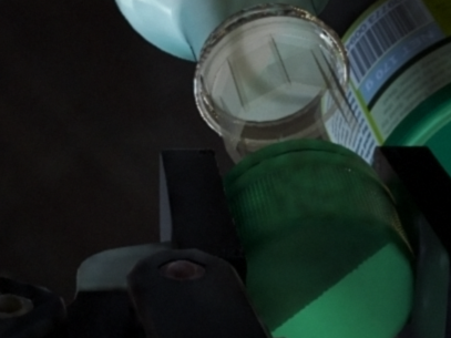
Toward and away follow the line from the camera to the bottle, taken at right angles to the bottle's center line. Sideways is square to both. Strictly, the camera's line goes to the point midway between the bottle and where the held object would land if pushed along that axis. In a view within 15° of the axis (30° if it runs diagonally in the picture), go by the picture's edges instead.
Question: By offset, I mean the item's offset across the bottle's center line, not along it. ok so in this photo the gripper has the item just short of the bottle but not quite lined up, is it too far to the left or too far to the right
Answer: too far to the left
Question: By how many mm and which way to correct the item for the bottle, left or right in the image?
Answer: 3.2 mm right
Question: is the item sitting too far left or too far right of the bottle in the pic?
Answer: too far left
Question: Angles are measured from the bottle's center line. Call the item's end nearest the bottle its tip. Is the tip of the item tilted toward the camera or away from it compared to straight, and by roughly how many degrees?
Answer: Away from the camera, 6°
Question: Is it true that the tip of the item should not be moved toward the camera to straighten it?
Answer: No
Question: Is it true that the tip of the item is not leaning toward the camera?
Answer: Yes
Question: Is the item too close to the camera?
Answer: Yes.
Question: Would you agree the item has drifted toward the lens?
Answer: Yes
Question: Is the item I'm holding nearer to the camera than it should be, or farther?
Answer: It's nearer than it should be.
